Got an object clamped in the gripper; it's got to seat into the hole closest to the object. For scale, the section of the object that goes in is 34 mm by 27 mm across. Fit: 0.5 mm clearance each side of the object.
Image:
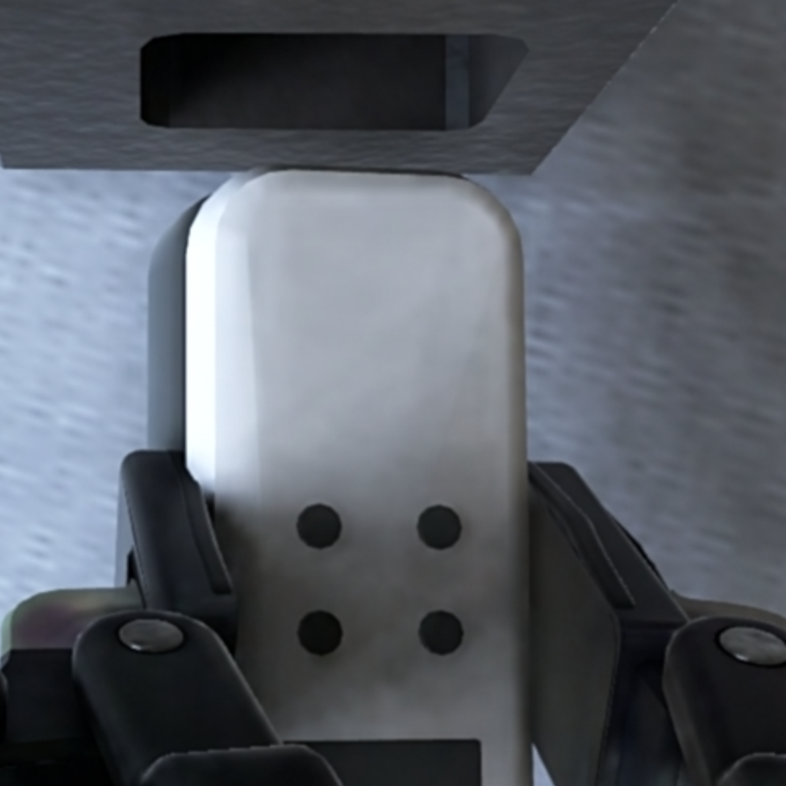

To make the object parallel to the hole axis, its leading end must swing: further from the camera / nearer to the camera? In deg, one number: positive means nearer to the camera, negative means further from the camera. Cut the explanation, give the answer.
-5
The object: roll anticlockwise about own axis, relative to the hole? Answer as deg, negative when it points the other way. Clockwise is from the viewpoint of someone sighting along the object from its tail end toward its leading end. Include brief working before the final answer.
Across its leading end, its midline runs from [208, 181] to [441, 190]
Matched to the hole, that would run from [204, 186] to [450, 184]
So it's rolled about 13° clockwise
So: -13
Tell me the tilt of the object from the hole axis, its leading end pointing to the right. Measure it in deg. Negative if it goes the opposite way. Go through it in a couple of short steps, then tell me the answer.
Leading end at [326, 185]
50 mm back along its center line: [331, 663]
If it were straight, that would be at [324, 665]
The difference has a component of 6.8 px to the right
At about 10.0 px/mm, that's 6.8 / 10.0 = 0.7 mm
Its tail end leans asin(0.7 / 50) = 1° that way, so its leading end points to the left
So: -1
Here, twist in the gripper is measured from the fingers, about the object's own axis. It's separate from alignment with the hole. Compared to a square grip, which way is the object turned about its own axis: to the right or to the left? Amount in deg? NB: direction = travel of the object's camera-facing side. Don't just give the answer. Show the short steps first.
Across its leading end, its midline runs from [208, 181] to [441, 190]
Square in the fingers, that would run from [204, 184] to [448, 186]
So it's rolled about 9° to the right
So: Right, 9°
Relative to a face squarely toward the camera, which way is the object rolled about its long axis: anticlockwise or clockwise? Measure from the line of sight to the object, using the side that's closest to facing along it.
Clockwise
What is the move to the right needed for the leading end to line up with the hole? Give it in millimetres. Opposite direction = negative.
-0.6
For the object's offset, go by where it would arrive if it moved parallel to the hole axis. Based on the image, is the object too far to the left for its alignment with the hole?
No
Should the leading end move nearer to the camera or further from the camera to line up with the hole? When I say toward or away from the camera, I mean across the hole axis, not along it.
Nearer
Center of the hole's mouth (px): [320, 85]
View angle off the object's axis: 79°
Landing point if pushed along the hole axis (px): [326, 136]
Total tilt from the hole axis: 5°
